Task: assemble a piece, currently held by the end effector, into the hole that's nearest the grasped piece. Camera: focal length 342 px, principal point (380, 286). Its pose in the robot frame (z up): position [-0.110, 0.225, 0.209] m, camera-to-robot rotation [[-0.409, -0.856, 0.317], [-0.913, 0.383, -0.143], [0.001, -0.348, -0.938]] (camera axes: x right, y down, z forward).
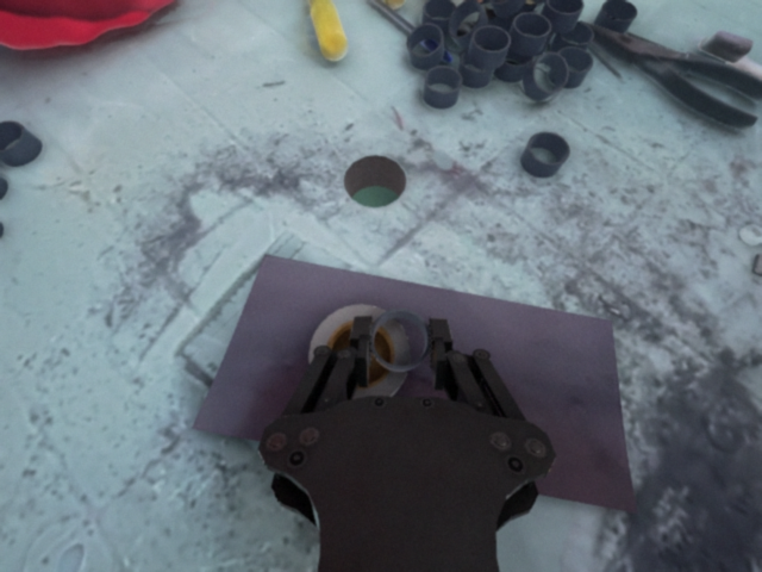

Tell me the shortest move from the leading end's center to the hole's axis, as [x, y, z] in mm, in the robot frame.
[3.9, 20.8, 0.0]
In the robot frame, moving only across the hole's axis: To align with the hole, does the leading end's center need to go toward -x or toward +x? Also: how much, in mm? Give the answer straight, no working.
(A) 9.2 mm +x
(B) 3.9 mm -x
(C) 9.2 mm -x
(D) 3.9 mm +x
D
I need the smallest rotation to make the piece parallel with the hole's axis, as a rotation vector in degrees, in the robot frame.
[2, 2, 0]
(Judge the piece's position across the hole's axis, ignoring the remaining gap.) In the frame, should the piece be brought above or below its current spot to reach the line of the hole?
Below
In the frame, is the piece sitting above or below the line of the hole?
Above
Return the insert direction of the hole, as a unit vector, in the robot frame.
[0.00, 0.00, -1.00]
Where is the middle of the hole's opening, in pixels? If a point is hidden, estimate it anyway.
(359, 353)
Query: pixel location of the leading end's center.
(399, 342)
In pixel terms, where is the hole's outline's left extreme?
(328, 353)
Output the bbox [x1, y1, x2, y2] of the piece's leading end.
[370, 314, 427, 371]
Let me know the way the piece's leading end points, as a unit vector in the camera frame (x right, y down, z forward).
[0.01, 0.31, 0.95]
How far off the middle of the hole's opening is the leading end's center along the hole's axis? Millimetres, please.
Hard to tell when looking along the axis: probably 0 to 6 mm. A side view would help.
